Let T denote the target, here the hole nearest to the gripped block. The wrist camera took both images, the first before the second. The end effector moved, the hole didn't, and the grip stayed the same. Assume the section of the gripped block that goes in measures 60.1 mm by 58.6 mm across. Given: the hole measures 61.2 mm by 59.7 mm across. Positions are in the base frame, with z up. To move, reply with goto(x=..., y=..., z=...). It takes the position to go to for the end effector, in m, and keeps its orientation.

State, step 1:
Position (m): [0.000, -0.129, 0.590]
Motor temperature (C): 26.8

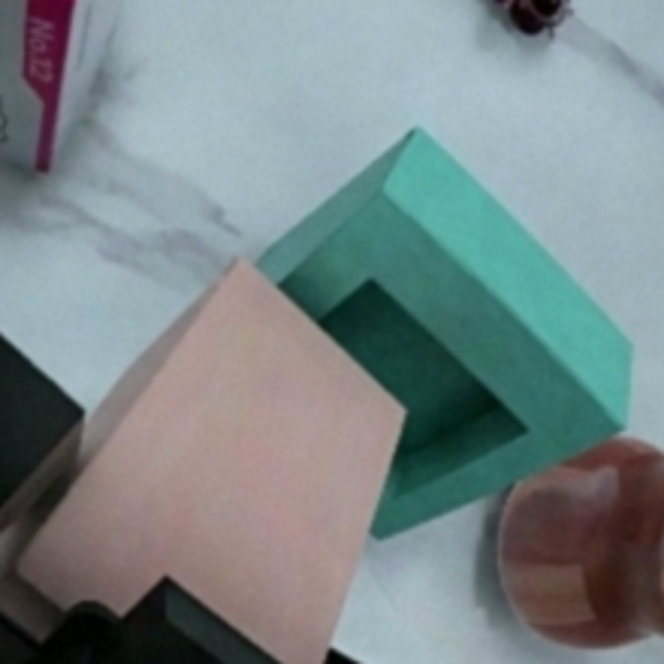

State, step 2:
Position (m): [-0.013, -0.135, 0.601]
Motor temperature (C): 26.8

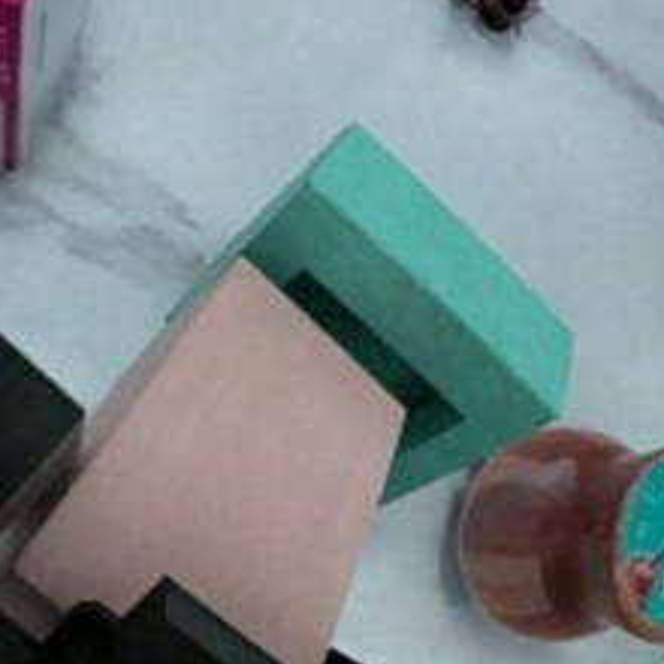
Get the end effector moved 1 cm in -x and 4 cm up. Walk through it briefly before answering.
Now at [-0.013, -0.135, 0.601]
Move by [-0.010, 0.000, 0.040]
x: -0.013 - 0.010 = -0.023
y: -0.135 + 0.000 = -0.135
z: 0.601 + 0.040 = 0.641
Final answer: goto(x=-0.023, y=-0.135, z=0.641)
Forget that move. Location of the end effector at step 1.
[0.000, -0.129, 0.590]
